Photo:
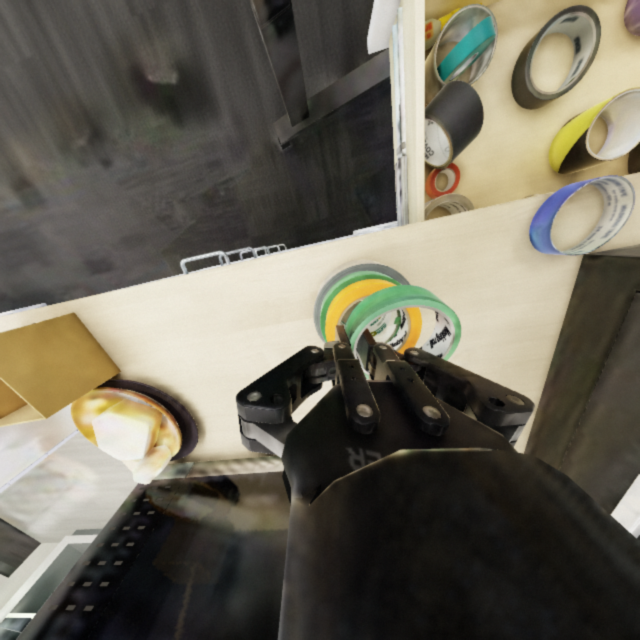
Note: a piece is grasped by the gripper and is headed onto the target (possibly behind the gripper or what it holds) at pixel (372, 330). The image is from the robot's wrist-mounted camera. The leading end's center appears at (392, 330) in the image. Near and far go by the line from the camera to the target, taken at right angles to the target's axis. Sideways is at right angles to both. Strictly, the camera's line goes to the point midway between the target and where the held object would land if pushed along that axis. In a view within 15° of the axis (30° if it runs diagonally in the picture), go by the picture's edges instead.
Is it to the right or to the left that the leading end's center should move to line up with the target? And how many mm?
left, 17.3 mm

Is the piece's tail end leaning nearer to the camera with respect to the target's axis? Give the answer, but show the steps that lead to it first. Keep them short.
If it were straight, the piece would be seen about 31° from end-on
It's seen about 41° from end-on
Its tail end leans 41 - 31 = 10° further from the camera, so its leading end points nearer to the camera
Final answer: no

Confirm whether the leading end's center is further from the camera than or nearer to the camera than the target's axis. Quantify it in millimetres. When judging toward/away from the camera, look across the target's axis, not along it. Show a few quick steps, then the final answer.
Leading end at (392, 330), target at (372, 330)
Gap along the axis ≈ 29.0 mm
Pushed straight on, it lands at (384, 318)
Its miss has a component of 5.7 px nearer to the camera
Scale that way ≈ 0.82 px/mm
Offset = 5.7 / 0.82 = 7.0 mm
Final answer: nearer, 7.0 mm
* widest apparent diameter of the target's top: 98 px
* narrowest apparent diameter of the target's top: 85 px
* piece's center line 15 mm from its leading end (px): (398, 340)
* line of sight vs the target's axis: 29 degrees
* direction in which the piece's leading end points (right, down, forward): [-0.01, -0.55, 0.84]
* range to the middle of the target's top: 22.0 cm
